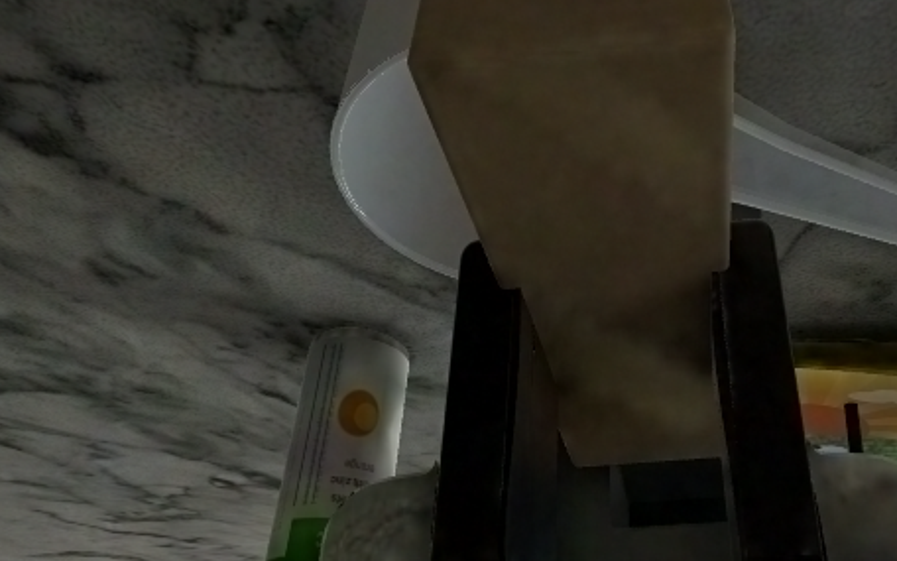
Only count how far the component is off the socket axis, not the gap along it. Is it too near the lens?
No
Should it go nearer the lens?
Yes
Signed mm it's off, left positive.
5.3 mm
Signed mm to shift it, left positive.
-5.3 mm
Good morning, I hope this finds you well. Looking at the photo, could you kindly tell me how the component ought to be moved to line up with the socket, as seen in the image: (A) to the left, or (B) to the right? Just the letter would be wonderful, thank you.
B
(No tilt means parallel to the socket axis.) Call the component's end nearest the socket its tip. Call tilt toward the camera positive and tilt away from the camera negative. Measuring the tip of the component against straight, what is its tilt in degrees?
+3.4°
